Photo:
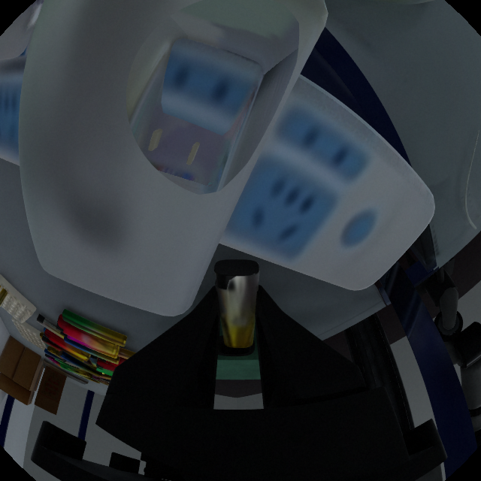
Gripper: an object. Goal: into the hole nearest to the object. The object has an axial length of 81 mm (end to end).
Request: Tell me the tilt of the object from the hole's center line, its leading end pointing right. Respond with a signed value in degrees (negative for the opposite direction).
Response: -1.1
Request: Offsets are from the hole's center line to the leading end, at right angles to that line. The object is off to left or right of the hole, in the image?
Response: Right
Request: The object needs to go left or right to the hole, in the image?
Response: Left
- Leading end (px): [238, 342]
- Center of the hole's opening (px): [233, 345]
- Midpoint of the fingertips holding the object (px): [237, 294]
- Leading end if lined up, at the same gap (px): [233, 344]
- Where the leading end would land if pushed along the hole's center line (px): [238, 343]
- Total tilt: 1.2°
